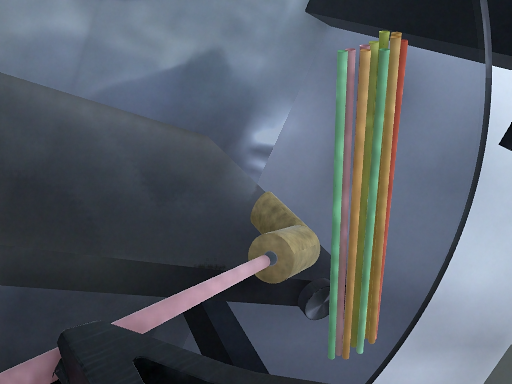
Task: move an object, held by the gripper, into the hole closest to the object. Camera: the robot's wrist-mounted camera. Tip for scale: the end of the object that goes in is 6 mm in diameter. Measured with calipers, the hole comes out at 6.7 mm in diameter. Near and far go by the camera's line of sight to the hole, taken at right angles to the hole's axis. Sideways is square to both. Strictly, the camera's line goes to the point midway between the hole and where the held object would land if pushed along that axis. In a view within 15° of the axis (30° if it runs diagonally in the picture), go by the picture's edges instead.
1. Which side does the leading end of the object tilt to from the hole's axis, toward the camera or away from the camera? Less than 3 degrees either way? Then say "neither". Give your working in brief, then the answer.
Leading end at (264, 261)
50 mm back along its center line: (219, 283)
If it were straight, that would be at (208, 283)
The difference has a component of 10.3 px toward the camera
At about 2.24 px/mm, that's 10.3 / 2.24 = 4.6 mm
Its tail end leans asin(4.6 / 50) = 5° that way, so its leading end points away from the camera
=> away

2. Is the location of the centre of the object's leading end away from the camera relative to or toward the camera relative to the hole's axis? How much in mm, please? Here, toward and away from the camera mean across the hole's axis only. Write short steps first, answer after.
Leading end at (264, 261), hole at (270, 258)
Gap along the axis ≈ 0.6 mm
Pushed straight in, it lands at (264, 261)
Its miss has a component of 6.1 px away from the camera
Scale that way ≈ 1.87 px/mm
Offset = 6.1 / 1.87 = 3.3 mm
=> 3.3 mm away
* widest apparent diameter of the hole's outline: 14 px
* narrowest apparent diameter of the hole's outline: 12 px
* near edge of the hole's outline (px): (276, 256)
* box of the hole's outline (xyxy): [264, 251, 276, 265]
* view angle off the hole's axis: 26 degrees
